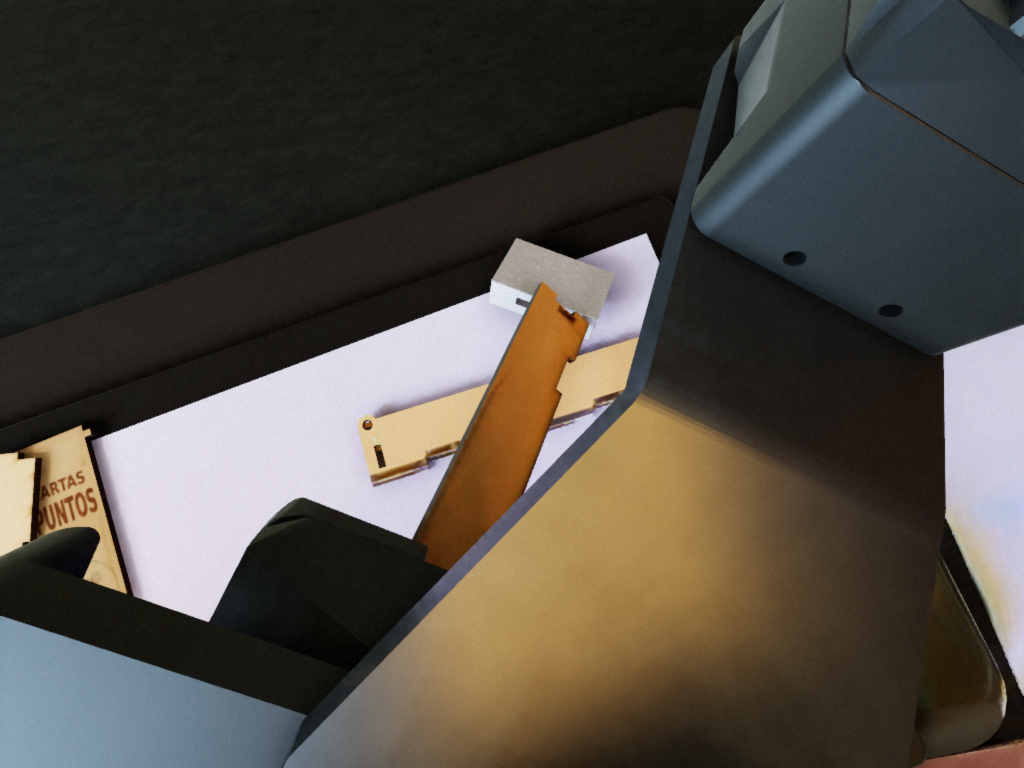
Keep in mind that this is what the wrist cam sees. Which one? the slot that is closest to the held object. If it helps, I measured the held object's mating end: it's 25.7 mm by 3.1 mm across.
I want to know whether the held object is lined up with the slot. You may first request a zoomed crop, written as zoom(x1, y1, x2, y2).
zoom(360, 180, 690, 510)
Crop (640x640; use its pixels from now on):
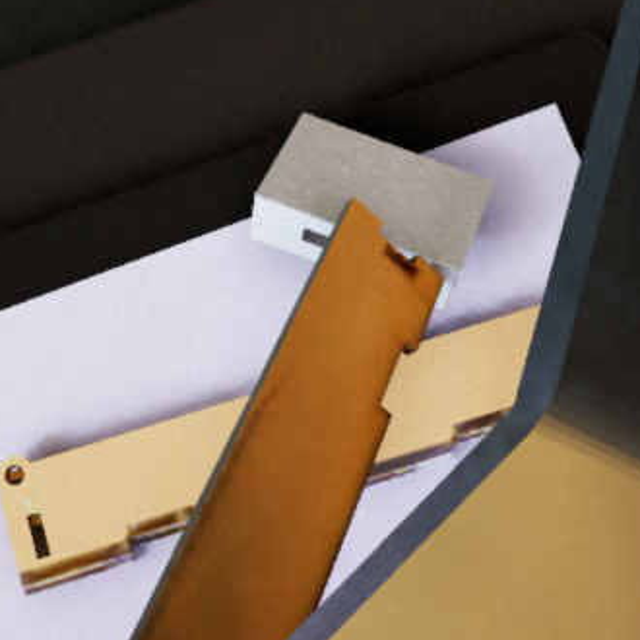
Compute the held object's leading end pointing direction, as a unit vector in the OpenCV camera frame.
[0.35, -0.76, 0.54]
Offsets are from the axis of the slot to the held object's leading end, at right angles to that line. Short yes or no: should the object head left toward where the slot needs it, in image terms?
Yes
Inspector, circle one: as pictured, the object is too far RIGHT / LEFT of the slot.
Right
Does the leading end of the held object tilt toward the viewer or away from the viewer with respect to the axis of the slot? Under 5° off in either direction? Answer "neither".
neither
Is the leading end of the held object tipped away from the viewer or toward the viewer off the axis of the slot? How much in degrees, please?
toward, 2.0°
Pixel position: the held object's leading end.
(396, 241)
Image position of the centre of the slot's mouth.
(360, 255)
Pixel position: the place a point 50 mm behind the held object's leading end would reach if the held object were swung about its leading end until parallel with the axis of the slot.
(312, 431)
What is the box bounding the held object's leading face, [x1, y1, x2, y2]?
[344, 196, 445, 283]
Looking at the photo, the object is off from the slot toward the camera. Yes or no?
Yes
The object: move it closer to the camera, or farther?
Farther
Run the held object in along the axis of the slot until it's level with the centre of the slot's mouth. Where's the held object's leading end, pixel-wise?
(399, 232)
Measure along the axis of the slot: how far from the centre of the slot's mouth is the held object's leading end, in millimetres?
3 mm
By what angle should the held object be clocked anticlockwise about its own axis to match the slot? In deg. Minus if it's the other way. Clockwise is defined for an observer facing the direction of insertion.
29.4
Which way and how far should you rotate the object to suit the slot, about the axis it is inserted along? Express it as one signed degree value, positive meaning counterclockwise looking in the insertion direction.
+29.4°
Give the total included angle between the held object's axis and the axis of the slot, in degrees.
2.0°
